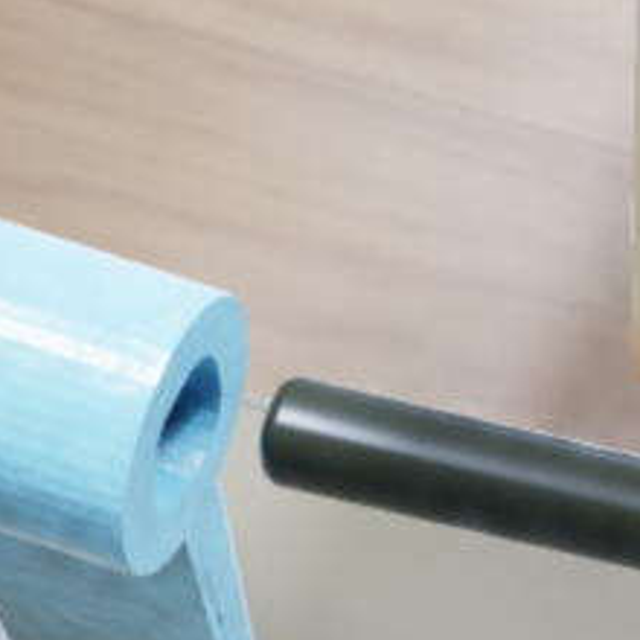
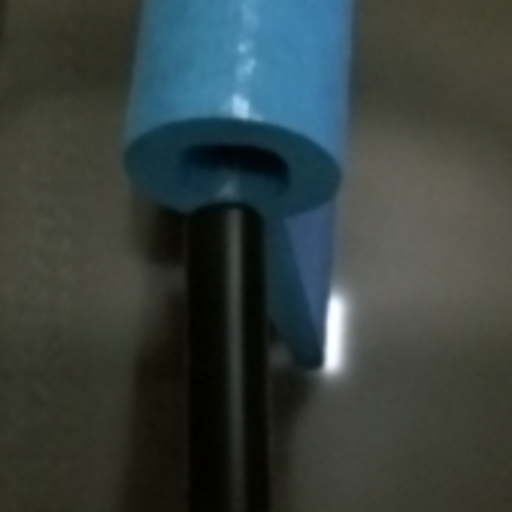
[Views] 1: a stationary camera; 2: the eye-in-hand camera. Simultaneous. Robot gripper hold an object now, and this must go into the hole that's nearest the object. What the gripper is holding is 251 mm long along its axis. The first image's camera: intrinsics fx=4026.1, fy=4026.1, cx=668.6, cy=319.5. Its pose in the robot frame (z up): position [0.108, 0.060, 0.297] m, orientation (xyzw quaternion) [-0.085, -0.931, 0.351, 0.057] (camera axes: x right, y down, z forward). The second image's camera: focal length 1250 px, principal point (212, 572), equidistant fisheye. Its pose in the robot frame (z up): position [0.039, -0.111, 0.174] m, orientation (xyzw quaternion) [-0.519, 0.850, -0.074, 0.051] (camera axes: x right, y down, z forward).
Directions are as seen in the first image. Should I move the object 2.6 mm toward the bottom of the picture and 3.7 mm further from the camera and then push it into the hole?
No. Tilt the object's back end 5° toward the bottom of the picture and 3° nearer to the camera, pivoting on its leading end. Then make that move, and push it straight in.
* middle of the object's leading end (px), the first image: (269, 427)
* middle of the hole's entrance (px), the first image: (186, 435)
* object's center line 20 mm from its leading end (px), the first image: (523, 486)
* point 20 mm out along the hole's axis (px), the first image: (427, 514)
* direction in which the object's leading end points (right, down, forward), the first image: [-0.97, -0.22, 0.14]
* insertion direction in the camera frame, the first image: [-0.93, -0.29, 0.20]
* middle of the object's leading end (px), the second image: (225, 214)
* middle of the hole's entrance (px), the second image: (232, 172)
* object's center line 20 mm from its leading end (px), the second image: (228, 407)
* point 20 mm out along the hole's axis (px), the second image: (215, 352)
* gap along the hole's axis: 7.1 mm
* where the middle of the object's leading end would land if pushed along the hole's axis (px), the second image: (231, 151)
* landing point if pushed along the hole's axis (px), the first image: (183, 398)
